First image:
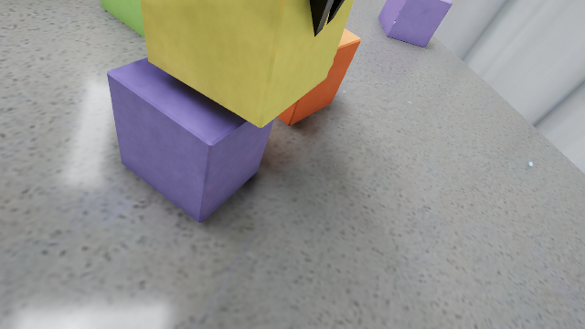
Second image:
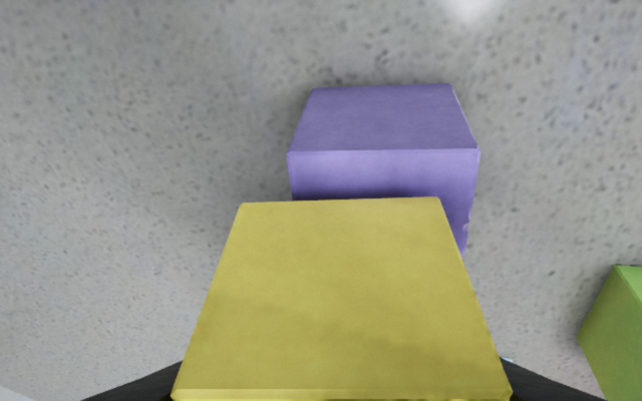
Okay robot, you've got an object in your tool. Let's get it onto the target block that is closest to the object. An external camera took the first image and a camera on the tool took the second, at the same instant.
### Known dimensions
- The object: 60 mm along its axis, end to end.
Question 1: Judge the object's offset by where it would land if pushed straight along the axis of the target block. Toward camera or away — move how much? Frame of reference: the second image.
13.7 mm toward the camera.
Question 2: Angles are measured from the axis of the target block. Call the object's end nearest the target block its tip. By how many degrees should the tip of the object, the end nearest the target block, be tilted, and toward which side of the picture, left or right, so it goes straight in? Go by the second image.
4° to the right
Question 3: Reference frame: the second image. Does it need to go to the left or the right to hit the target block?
right
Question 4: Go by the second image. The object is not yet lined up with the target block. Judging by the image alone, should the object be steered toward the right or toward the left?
Toward the right
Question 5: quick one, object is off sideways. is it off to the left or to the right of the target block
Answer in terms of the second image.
to the left
